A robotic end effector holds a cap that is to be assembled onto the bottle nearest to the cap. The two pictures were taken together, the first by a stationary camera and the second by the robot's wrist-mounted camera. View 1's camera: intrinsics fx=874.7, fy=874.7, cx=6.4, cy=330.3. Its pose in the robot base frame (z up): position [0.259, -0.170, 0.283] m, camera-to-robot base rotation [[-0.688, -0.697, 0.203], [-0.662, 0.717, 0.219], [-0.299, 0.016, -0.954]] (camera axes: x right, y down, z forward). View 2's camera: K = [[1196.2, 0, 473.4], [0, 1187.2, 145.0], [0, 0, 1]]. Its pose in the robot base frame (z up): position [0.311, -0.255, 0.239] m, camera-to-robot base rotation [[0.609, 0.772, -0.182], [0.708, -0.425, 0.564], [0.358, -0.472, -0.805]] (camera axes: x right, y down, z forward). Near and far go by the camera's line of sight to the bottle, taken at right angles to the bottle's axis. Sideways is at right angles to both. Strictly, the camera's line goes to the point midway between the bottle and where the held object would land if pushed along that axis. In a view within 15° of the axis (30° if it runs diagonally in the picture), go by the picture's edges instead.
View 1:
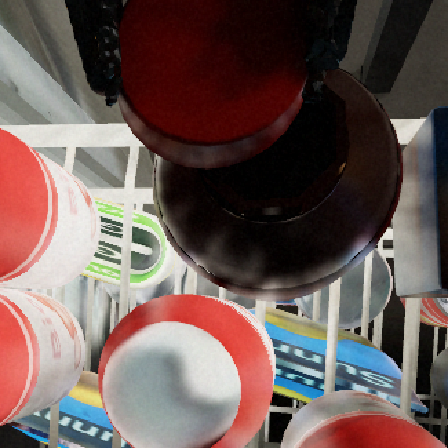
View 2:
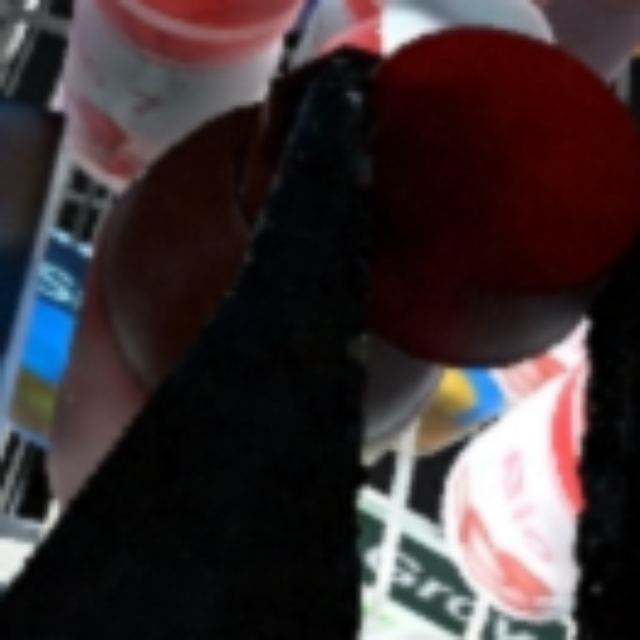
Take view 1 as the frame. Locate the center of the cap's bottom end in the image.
(209, 72)
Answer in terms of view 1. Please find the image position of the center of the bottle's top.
(271, 138)
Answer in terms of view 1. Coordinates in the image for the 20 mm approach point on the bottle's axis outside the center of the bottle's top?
(269, 111)
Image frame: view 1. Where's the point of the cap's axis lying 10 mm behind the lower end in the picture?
(210, 56)
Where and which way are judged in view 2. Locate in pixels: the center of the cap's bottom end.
(461, 226)
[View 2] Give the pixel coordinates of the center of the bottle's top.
(373, 138)
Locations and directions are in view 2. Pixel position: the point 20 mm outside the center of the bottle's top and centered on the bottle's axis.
(434, 37)
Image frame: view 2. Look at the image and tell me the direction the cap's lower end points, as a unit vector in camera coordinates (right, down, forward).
[-0.28, 0.51, 0.81]
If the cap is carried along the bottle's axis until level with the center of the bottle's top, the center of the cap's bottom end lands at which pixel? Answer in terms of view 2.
(446, 244)
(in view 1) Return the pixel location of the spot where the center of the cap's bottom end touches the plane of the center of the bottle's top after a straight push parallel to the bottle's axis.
(211, 80)
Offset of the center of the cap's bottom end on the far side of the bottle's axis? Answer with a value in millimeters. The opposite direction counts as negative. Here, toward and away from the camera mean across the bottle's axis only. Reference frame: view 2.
-5.6
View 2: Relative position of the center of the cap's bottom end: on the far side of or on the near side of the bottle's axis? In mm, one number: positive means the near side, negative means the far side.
5.6
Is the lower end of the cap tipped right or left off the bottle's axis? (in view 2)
right
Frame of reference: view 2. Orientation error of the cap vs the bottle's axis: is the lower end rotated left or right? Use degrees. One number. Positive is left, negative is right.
-5.0
